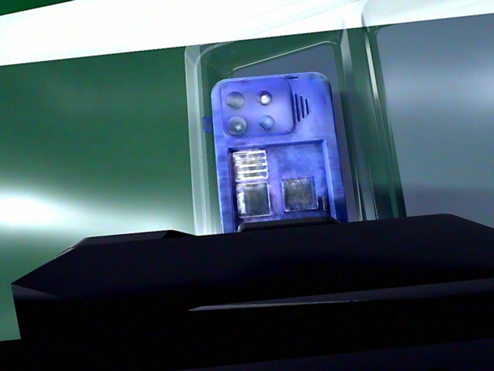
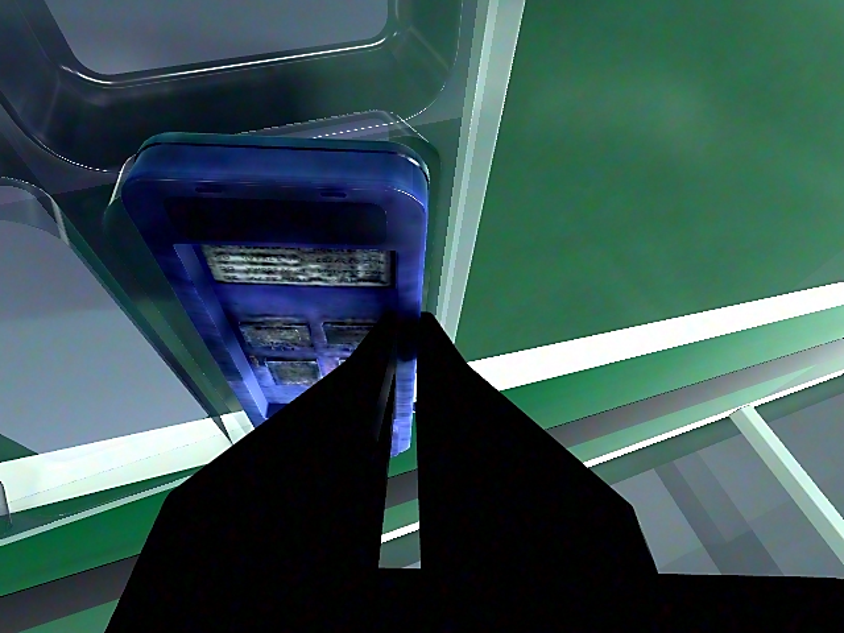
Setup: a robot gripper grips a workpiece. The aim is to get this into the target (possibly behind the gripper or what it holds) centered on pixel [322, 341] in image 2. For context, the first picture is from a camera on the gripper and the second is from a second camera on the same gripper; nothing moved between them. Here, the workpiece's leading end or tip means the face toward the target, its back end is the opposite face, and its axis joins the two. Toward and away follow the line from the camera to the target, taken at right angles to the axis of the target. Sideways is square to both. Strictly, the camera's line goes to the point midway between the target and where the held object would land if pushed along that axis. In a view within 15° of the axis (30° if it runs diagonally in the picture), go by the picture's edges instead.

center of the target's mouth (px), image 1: (282, 160)
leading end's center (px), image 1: (275, 218)
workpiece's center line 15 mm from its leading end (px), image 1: (279, 218)
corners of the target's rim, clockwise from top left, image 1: (204, 47), (342, 1), (392, 318), (223, 315)
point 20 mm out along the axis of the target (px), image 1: (271, 151)
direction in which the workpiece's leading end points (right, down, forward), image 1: [0.00, 0.13, 0.99]
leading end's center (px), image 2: (331, 330)
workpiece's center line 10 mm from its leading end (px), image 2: (327, 360)
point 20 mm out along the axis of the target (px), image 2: (337, 388)
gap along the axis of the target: 17 mm
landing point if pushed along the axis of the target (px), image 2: (317, 287)
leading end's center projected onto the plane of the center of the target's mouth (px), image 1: (284, 219)

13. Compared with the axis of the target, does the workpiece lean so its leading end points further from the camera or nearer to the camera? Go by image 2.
further

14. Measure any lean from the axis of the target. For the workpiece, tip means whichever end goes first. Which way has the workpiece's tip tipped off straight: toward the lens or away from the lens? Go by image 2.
Away from the lens, by 3°.

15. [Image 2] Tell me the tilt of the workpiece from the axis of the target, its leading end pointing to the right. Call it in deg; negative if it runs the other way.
+21

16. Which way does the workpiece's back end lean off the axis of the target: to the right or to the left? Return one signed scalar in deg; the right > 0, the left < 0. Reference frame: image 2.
-21

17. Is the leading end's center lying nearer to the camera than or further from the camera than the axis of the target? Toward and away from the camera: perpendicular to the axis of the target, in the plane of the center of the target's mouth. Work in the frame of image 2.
nearer

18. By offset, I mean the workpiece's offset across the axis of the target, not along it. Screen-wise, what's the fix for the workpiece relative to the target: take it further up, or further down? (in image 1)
Take it further up on the screen.

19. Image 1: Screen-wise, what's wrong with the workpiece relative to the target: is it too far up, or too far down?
It's too far down on the screen.
